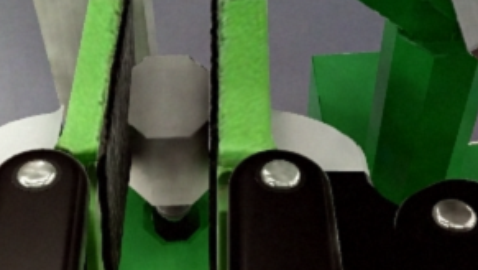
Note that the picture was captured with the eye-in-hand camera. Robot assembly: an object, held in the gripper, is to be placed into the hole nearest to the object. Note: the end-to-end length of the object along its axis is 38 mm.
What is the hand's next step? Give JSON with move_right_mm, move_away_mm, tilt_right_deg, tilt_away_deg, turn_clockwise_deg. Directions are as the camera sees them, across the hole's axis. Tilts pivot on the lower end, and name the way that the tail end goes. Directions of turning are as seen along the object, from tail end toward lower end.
{"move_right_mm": 0.1, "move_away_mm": 0.0, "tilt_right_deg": -2, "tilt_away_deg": 1, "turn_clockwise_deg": 0}
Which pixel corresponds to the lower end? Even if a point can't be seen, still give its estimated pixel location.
[174, 212]
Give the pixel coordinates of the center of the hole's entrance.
[175, 215]
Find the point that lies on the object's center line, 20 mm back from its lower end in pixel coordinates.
[171, 155]
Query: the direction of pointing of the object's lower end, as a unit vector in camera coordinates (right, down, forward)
[0.04, 0.67, 0.74]
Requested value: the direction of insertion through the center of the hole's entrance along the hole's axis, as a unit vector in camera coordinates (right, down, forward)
[0.08, 0.68, 0.73]
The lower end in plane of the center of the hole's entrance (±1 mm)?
Yes
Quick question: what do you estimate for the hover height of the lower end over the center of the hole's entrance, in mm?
0.8
